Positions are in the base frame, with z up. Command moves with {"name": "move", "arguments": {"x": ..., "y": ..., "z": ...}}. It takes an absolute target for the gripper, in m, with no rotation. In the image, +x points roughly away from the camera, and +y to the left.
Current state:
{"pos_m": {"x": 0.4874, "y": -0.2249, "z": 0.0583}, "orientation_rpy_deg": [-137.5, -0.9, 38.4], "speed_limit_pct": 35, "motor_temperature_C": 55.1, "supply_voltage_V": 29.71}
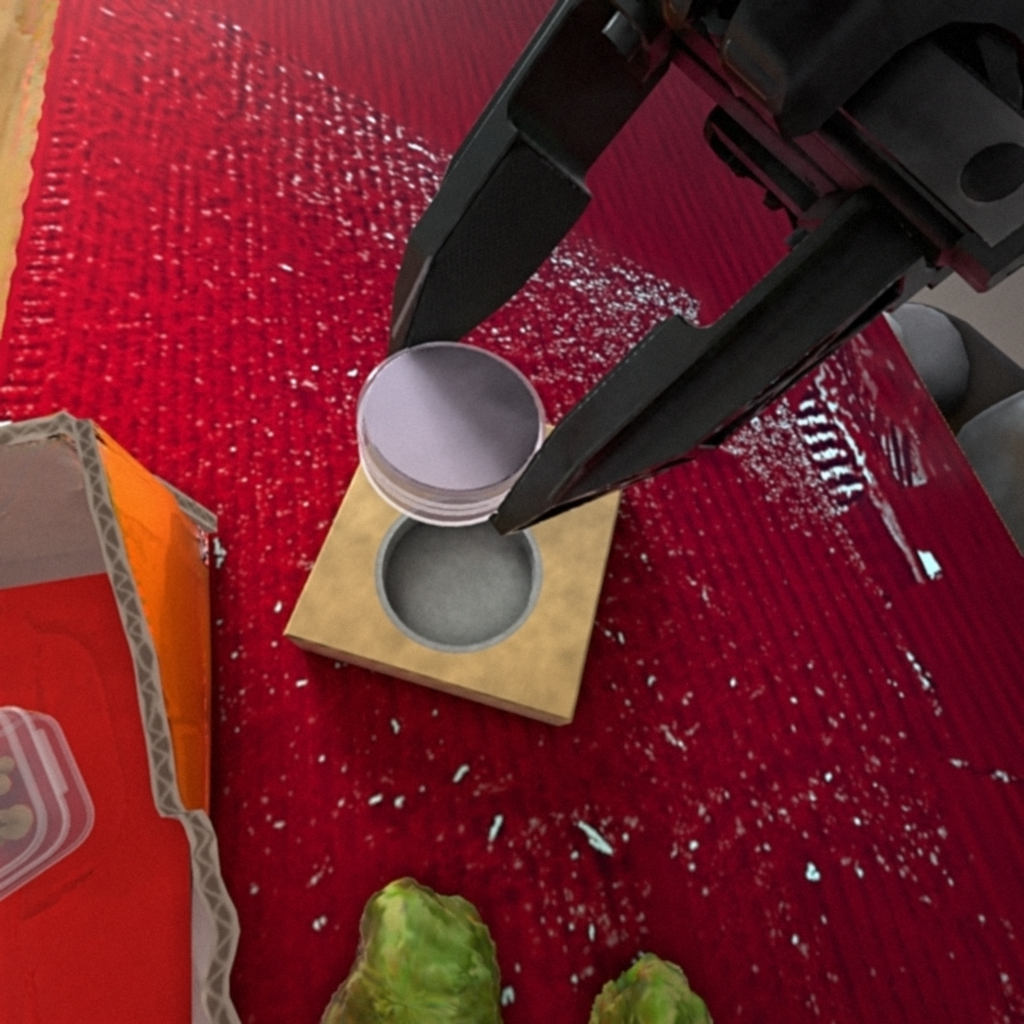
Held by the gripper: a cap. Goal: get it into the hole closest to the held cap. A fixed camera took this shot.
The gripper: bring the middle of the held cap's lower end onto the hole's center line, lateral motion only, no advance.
{"name": "move", "arguments": {"x": 0.4720, "y": -0.2301, "z": 0.0583}}

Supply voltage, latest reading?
29.71 V
